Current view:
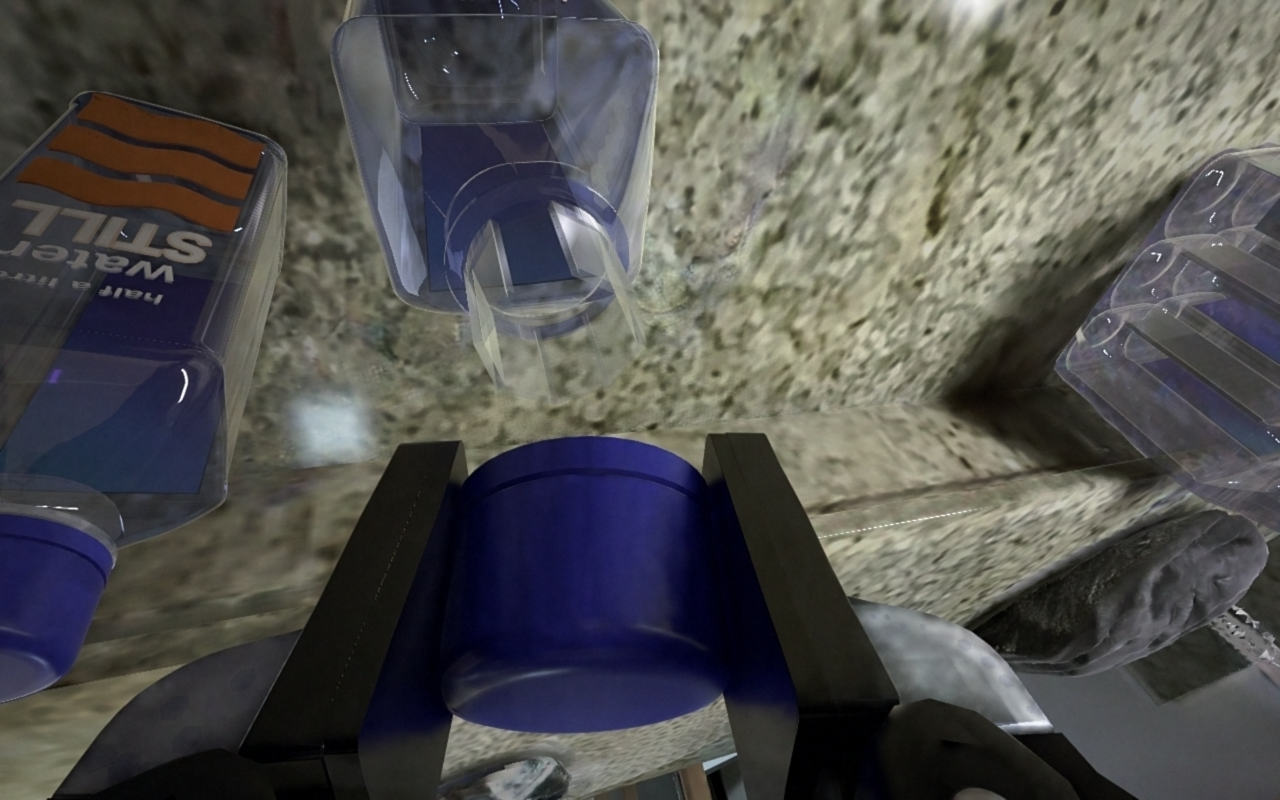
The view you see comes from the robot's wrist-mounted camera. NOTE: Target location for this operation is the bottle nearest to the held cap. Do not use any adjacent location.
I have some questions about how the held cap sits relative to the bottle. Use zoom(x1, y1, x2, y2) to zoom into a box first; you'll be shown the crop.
zoom(130, 110, 820, 800)
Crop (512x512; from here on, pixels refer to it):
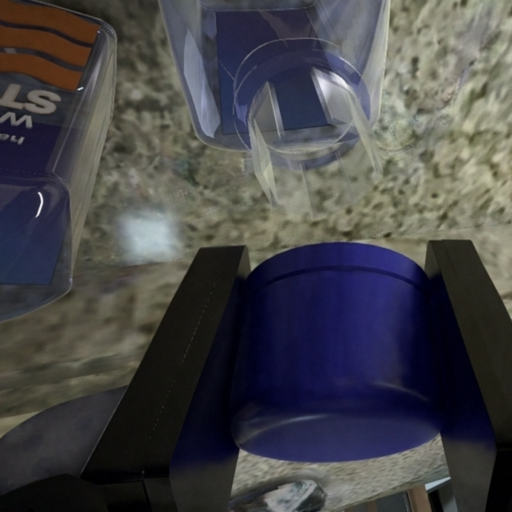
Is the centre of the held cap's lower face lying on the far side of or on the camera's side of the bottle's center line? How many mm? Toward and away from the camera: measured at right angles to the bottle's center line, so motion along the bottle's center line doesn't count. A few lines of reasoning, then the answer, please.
Leading end at (338, 297), bottle at (322, 173)
Gap along the axis ≈ 26.0 mm
Pushed straight on, it lands at (312, 195)
Its miss has a component of 19.0 px away from the camera
Scale that way ≈ 3.59 px/mm
Offset = 19.0 / 3.59 = 5.3 mm
Final answer: far side, 5.3 mm
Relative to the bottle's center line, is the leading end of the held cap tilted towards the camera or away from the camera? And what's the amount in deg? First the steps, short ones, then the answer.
If it were straight, the held cap would be seen about 58° from end-on
It's seen about 60° from end-on
Its tail end leans 60 - 58 = 2° away from the camera, so its leading end points towards the camera
Final answer: towards, 2 degrees
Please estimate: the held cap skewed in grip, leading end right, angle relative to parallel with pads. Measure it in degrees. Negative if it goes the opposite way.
0
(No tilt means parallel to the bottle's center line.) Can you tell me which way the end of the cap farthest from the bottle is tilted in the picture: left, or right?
Left
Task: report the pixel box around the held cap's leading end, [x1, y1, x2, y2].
[243, 242, 430, 338]
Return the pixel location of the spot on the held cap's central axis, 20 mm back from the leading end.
(339, 423)
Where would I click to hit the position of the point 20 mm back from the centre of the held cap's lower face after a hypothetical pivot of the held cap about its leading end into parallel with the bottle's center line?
(369, 415)
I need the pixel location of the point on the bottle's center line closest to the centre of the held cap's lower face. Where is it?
(353, 274)
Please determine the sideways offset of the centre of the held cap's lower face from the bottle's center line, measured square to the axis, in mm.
6.2 mm
